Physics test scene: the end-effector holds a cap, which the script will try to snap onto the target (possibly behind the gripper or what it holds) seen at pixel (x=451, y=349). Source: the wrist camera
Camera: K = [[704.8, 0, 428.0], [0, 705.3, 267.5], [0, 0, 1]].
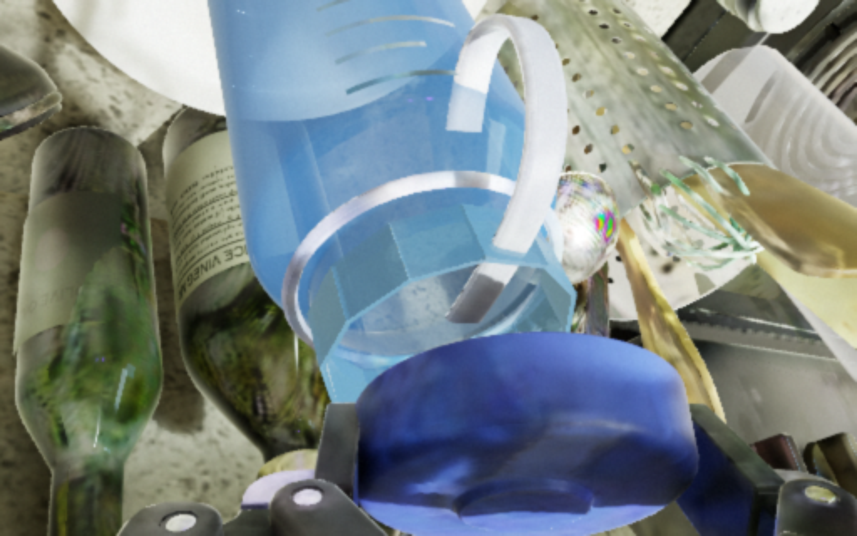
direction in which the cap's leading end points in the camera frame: [-0.02, -0.80, 0.60]
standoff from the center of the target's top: 22.8 mm
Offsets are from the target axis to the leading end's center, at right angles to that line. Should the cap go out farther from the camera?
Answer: Yes
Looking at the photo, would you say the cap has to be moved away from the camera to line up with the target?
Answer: Yes
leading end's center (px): (517,410)
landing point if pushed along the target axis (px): (483,330)
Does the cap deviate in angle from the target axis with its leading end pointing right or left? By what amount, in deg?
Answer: 16° right
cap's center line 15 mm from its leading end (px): (524,474)
